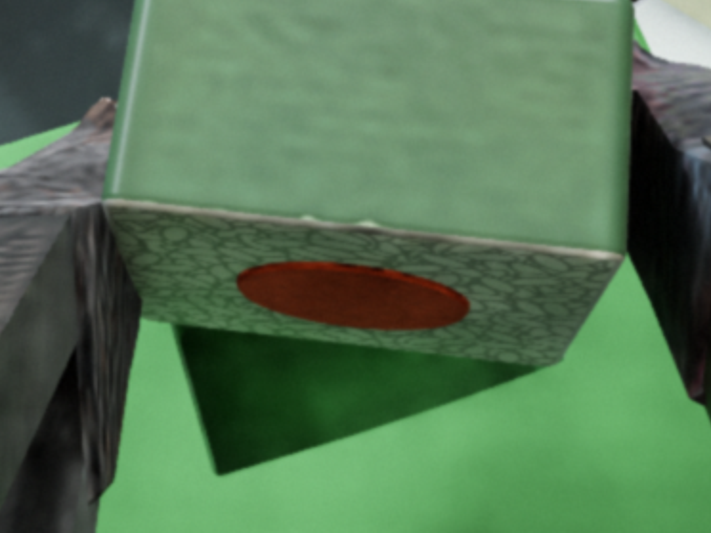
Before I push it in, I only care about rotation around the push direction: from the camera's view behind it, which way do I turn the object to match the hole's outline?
Counterclockwise

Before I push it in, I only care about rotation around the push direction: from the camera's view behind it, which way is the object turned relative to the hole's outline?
Clockwise

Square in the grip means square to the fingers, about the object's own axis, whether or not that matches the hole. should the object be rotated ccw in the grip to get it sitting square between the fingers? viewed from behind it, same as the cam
yes

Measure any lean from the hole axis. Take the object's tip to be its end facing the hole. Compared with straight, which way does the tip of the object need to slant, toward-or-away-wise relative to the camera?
Toward the camera

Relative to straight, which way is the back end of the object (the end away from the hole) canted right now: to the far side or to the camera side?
Camera side

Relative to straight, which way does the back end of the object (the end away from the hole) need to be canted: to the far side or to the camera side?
Far side
